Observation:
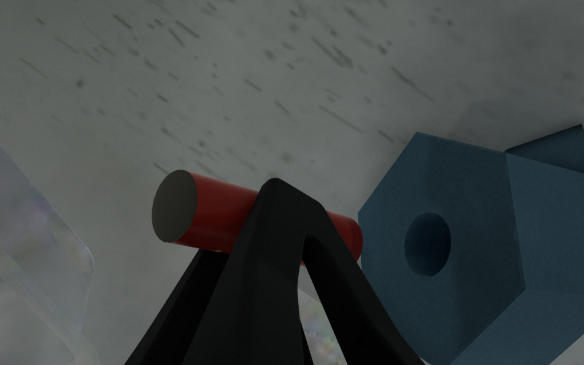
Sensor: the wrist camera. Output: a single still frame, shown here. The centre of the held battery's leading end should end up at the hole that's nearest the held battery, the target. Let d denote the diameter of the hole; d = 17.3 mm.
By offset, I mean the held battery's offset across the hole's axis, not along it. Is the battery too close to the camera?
Yes.

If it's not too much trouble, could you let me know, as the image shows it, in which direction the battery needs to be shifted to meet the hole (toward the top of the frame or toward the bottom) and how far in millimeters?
Toward the top of the frame, 3 mm

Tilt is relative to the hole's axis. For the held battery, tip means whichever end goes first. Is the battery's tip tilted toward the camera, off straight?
No.

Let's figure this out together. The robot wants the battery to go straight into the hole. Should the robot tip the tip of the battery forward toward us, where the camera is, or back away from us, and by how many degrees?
Forward toward us, 14 degrees.

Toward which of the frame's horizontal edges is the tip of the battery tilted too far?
Toward the bottom edge

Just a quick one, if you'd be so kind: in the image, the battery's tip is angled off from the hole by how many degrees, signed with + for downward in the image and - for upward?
+4°

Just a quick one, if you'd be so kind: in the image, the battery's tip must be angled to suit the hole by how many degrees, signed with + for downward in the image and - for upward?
-4°
